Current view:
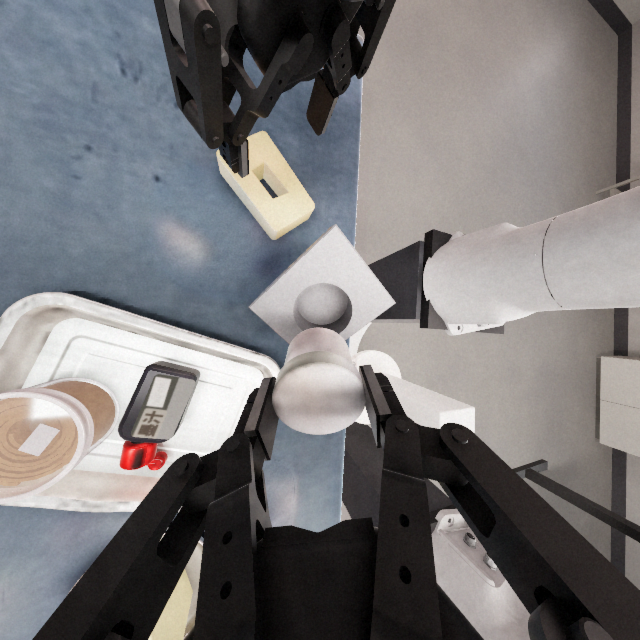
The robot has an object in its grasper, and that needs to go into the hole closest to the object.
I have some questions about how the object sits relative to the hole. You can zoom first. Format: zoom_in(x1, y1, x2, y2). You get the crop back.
zoom_in(190, 220, 400, 430)
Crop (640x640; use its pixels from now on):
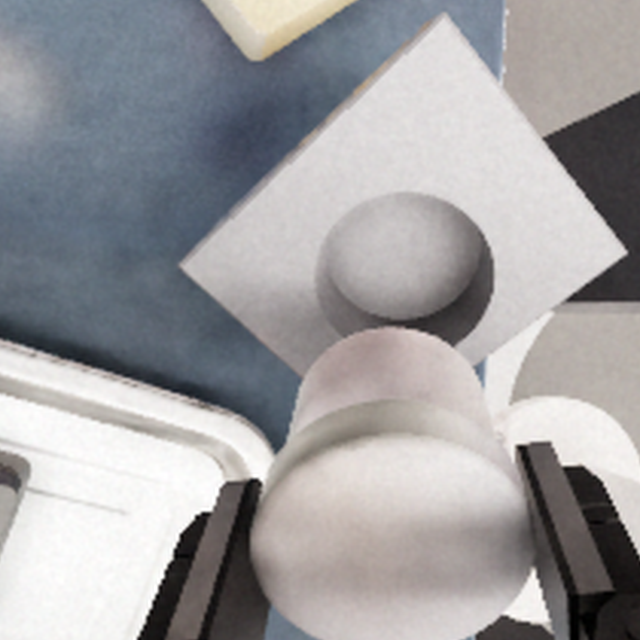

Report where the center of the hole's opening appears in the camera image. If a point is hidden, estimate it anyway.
(405, 281)

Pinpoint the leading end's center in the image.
(391, 406)

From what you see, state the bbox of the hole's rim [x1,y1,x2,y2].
[314, 191, 494, 360]

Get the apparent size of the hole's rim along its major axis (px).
180 px

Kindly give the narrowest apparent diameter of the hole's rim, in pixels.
167 px

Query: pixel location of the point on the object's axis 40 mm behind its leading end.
(393, 521)

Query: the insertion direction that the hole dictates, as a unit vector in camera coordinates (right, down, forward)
[-0.01, -0.41, 0.91]

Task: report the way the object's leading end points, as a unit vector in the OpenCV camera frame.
[-0.02, -0.40, 0.91]

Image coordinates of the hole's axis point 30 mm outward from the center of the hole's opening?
(408, 326)

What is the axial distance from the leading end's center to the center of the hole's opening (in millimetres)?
34 mm

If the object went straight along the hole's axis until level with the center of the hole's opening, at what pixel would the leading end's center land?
(390, 344)

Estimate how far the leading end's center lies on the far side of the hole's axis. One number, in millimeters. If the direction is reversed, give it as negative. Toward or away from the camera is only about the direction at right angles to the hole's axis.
21

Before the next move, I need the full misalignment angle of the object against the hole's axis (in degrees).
0.3°
